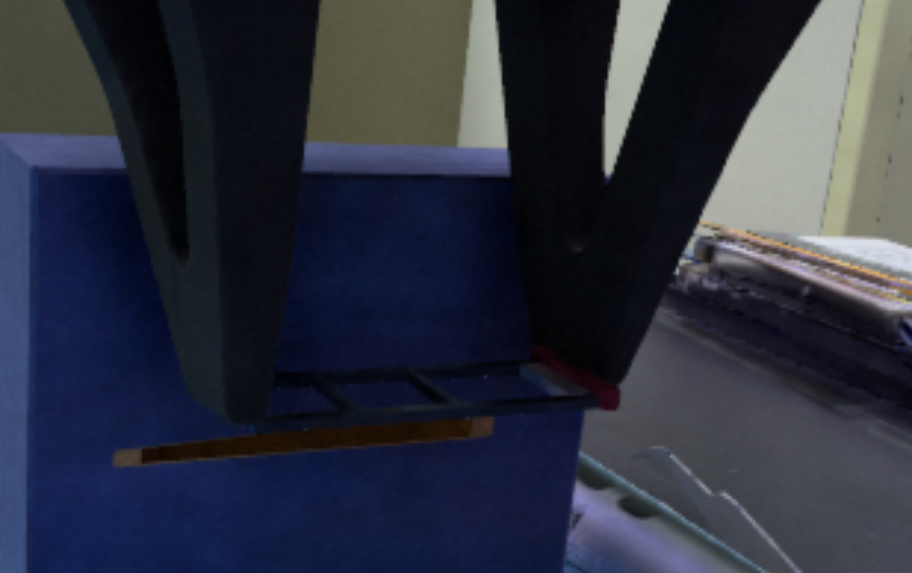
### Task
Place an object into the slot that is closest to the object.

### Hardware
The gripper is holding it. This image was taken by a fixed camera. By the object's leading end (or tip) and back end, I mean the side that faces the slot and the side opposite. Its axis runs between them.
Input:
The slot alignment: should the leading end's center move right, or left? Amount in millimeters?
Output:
left, 4.4 mm

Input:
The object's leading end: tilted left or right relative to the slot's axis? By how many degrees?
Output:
0 degrees

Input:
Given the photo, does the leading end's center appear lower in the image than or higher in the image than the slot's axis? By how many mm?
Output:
higher, 11.7 mm

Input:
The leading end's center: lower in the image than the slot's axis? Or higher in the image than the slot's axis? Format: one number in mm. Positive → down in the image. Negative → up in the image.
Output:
-11.7

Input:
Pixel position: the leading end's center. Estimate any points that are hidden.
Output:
[386, 362]

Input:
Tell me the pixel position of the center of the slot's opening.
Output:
[316, 435]

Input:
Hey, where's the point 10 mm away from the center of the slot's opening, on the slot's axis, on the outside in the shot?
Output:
[350, 465]

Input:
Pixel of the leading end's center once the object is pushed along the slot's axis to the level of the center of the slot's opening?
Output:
[348, 335]
